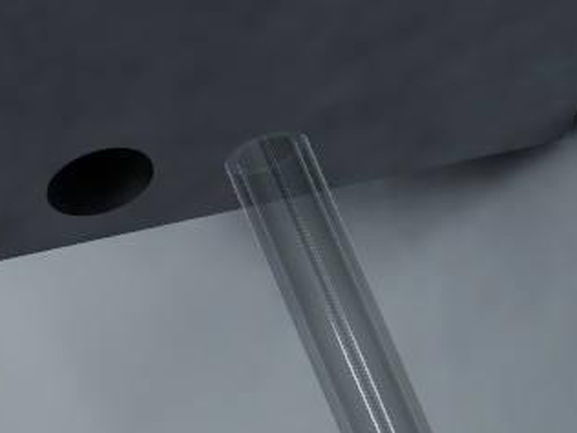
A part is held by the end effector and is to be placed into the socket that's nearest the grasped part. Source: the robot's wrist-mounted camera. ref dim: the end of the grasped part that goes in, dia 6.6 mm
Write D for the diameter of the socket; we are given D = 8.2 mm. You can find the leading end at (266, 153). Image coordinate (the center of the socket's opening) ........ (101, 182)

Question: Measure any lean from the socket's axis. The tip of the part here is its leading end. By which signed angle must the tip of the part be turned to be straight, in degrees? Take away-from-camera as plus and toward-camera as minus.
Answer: +8°
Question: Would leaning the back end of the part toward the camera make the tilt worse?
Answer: No
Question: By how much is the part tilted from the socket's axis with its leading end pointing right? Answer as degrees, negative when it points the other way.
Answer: 3
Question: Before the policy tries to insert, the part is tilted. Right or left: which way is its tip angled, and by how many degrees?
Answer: Right, 3 degrees
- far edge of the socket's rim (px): (117, 208)
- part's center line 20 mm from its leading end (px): (368, 390)
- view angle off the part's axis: 67°
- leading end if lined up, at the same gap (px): (115, 212)
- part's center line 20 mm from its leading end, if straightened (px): (379, 373)
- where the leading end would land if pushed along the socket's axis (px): (251, 123)
